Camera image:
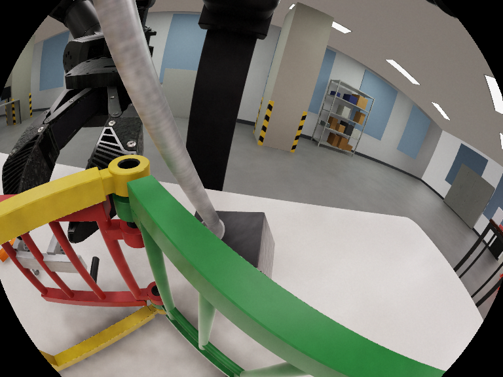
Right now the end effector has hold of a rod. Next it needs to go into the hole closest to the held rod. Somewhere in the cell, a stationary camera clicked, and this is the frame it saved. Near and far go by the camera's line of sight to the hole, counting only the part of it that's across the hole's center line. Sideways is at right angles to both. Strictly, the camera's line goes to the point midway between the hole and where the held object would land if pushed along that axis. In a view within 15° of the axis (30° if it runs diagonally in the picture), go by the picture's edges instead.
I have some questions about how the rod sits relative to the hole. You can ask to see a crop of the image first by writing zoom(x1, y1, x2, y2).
zoom(150, 170, 250, 270)
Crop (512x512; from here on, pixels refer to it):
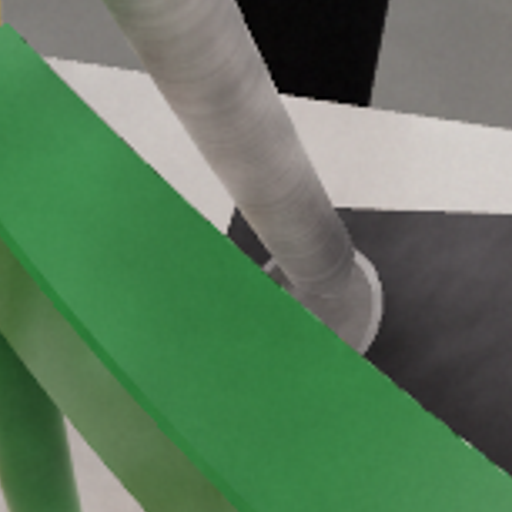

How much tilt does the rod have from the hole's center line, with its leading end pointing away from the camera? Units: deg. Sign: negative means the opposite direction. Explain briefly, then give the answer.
If it were straight, the rod would be seen about 33° from end-on
It's seen about 25° from end-on
Its back end leans 33 - 25 = 8° toward the camera, so its leading end points away from the camera
Final answer: 8

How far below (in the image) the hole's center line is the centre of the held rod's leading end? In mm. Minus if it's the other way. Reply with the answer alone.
-3.4

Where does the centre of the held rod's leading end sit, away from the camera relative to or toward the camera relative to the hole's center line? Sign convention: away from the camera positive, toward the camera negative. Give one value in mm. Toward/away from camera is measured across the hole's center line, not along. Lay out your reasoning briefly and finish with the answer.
Leading end at [331, 279], hole at [308, 311]
Gap along the axis ≈ 0.9 mm
Pushed straight in, it lands at [335, 283]
Its miss has a component of 0.3 px toward the camera
Scale that way ≈ 9.84 px/mm
Offset = 0.3 / 9.84 = 0.0 mm
Final answer: 0.0
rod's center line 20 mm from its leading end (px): [266, 170]
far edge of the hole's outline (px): [269, 270]
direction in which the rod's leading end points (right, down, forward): [0.04, 0.53, 0.85]
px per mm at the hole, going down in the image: 11.5
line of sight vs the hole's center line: 33°
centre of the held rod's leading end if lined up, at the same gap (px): [304, 307]
